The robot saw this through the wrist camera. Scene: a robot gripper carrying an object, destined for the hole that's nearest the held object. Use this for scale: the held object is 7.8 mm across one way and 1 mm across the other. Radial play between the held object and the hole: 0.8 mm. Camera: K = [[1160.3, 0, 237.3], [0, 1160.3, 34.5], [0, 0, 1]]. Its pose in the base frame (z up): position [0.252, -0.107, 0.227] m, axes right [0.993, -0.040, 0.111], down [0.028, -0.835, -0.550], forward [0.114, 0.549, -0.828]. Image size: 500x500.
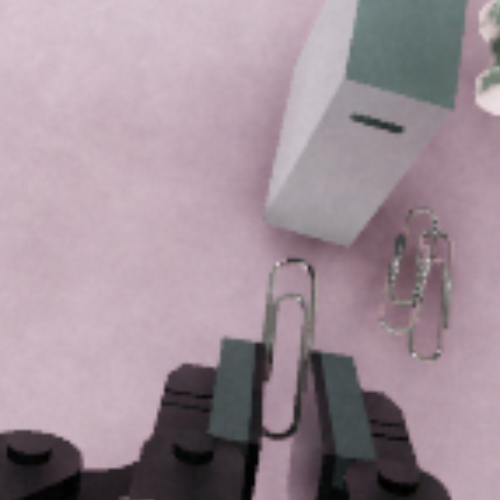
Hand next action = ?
Tilt the object's tail end 4.4 deg left, pivoting on its leading end. Twist it 3.6 deg clockwise, as seen from its tail end. Shift the object 0.009 m right. Then push it straight in.
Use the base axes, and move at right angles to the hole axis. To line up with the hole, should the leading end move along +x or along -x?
+x
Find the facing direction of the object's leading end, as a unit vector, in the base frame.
[0.17, 0.99, -0.02]
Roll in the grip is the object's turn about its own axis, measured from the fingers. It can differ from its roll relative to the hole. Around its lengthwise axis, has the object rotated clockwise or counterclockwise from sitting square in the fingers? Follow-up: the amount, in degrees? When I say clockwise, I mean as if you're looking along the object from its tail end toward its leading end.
Unclear from this view: somewhere between 33.0 deg clockwise and 0.0 deg. I'd look again from closer, or from another side.
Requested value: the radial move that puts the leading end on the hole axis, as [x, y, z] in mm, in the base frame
[8.7, -2.2, 1.0]
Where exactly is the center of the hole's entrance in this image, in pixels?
(377, 123)
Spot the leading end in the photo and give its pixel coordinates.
(296, 258)
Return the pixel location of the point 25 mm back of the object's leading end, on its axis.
(279, 417)
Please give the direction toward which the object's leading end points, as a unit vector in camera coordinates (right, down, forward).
[0.13, -0.81, 0.58]
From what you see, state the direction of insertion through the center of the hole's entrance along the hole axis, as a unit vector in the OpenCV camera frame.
[0.20, -0.80, 0.56]
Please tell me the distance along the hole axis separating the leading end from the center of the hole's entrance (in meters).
0.027 m
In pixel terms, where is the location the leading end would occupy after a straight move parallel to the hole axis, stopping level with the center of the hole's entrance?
(324, 114)
